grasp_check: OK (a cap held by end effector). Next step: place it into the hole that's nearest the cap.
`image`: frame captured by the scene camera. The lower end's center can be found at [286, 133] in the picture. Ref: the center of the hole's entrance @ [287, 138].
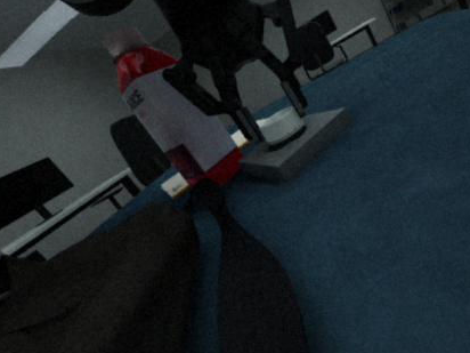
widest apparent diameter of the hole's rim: 46 px
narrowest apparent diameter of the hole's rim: 12 px
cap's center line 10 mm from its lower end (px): [281, 124]
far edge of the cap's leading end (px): [283, 129]
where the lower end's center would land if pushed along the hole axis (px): [287, 135]

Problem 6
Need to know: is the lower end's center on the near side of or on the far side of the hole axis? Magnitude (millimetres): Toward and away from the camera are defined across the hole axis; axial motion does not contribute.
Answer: Unclear from this view: probably between 3.0 mm to the far side and 21.0 mm to the far side. I'd look again from closer, or from another side.
